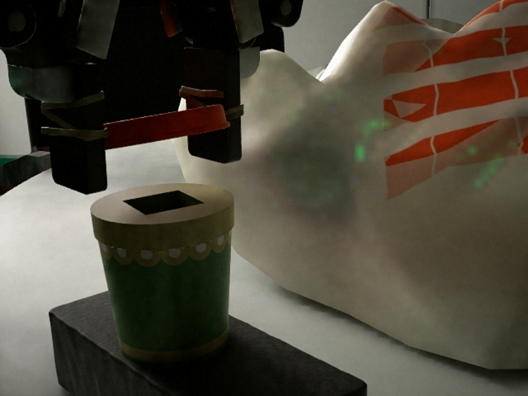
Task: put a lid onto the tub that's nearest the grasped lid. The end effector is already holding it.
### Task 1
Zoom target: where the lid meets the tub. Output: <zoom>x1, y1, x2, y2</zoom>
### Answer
<zoom>10, 30, 270, 290</zoom>
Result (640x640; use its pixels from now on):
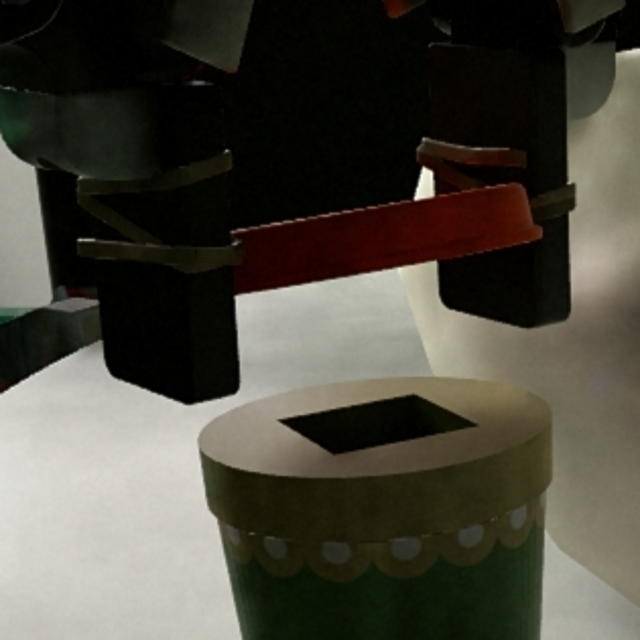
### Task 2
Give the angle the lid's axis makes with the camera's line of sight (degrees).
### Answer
88°
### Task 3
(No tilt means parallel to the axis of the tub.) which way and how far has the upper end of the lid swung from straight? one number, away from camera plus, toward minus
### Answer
+10°
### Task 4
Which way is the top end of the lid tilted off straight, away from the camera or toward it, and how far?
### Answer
Away from the camera, 10 degrees
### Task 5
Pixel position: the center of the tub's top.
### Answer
(376, 421)
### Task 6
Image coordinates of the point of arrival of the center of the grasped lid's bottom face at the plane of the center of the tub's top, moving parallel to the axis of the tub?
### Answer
(361, 414)
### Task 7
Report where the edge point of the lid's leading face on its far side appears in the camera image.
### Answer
(351, 265)
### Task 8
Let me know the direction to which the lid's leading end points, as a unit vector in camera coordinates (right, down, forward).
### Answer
[0.17, 0.98, 0.12]
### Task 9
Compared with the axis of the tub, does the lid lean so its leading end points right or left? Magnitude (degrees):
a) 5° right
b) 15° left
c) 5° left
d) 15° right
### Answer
a
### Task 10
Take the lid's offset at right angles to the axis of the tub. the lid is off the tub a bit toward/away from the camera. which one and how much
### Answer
away, 3.8 mm
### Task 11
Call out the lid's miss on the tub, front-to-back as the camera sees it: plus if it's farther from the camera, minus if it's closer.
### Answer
+3.8 mm
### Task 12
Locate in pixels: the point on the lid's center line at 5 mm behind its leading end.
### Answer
(340, 233)
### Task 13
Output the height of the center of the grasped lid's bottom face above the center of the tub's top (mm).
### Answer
19.7 mm
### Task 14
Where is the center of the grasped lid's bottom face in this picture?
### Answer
(348, 270)
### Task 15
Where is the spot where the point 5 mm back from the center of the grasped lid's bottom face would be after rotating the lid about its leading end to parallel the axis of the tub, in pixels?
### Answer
(344, 233)
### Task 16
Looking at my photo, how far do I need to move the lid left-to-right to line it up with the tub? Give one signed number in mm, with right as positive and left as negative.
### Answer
+1.9 mm
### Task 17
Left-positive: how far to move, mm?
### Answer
-1.9 mm
